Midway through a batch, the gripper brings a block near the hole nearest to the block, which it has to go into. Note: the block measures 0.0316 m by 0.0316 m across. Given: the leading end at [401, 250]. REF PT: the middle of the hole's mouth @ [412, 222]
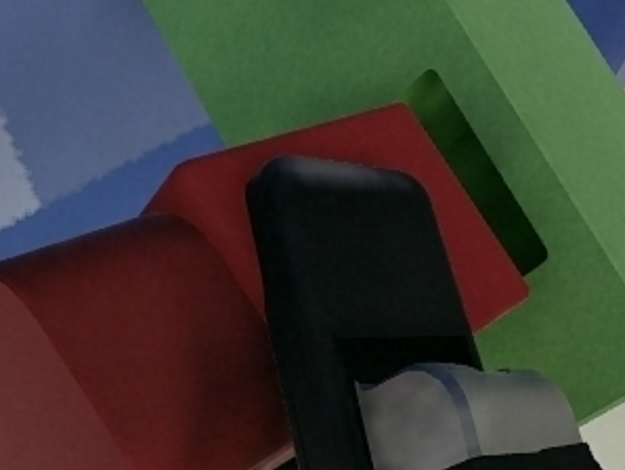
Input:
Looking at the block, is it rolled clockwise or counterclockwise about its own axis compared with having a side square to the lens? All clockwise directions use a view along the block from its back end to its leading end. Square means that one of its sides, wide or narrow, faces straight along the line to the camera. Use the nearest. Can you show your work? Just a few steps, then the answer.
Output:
Across its leading end, its midline runs from [342, 160] to [462, 341]
Square to the camera, that would run from [352, 152] to [449, 347]
So it's rolled about 10° counterclockwise
Final answer: Counterclockwise
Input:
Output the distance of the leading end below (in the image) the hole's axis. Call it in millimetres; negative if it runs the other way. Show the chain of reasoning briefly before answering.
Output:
Leading end at [401, 250], hole at [412, 222]
Gap along the axis ≈ 5.5 mm
Pushed straight in, it lands at [422, 246]
Its miss has a component of 25.4 px down in the image
Scale that way ≈ 6.64 px/mm
Offset = 25.4 / 6.64 = 3.8 mm
Final answer: 3.8
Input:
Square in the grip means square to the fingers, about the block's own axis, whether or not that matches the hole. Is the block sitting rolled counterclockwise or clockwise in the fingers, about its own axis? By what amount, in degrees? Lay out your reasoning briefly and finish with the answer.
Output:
Across its leading end, its midline runs from [342, 160] to [462, 341]
Square in the fingers, that would run from [341, 161] to [462, 340]
So it's rolled about 1° clockwise
Final answer: 1° clockwise
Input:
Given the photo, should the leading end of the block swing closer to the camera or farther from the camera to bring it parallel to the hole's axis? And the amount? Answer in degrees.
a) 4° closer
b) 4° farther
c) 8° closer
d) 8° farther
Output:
d
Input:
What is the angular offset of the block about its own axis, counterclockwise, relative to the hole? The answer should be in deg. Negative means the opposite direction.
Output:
-1
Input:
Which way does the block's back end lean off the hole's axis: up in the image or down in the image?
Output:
Down
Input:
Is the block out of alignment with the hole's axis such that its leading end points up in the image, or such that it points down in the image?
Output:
Up
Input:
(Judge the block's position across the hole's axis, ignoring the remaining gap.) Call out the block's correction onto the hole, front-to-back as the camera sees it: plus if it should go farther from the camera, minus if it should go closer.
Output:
+1.0 mm
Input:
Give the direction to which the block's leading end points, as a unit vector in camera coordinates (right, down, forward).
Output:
[0.55, -0.34, 0.76]
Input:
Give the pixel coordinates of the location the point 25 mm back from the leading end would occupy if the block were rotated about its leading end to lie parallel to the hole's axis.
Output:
[286, 273]
